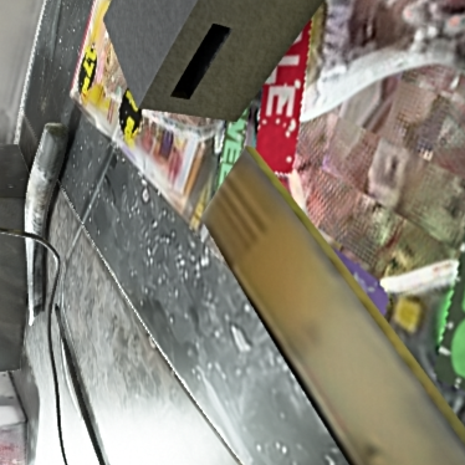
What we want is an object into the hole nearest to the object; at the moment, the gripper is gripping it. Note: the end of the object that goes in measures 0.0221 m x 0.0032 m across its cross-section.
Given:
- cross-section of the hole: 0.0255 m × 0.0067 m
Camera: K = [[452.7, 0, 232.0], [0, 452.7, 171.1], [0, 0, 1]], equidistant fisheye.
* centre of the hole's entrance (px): (200, 63)
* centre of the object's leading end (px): (225, 182)
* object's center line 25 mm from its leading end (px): (278, 261)
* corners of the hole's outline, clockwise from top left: (213, 22), (233, 28), (189, 99), (169, 96)
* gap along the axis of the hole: 33.9 mm
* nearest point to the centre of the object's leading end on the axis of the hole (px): (253, 154)
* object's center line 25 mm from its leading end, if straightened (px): (271, 272)
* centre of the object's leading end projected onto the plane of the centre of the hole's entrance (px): (178, 90)
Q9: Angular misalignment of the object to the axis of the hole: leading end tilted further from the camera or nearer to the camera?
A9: further
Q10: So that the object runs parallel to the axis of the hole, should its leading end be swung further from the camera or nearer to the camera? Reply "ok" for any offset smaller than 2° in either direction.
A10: nearer
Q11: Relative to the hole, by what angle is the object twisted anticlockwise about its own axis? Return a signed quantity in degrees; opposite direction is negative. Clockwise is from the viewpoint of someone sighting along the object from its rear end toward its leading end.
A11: -5
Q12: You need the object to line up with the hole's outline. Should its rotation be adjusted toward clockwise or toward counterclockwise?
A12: It should be adjusted toward counterclockwise.
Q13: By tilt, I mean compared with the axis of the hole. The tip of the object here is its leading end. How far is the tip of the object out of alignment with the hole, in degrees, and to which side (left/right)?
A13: 6 degrees, left
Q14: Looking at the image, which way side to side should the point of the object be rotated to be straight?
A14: Right
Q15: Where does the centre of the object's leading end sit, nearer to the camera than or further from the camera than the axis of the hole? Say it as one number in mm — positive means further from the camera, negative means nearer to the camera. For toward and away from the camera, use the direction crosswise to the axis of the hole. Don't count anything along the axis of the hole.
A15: 5.1
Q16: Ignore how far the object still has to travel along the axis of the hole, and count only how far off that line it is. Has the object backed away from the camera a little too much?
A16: Yes
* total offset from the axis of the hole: 10.2 mm
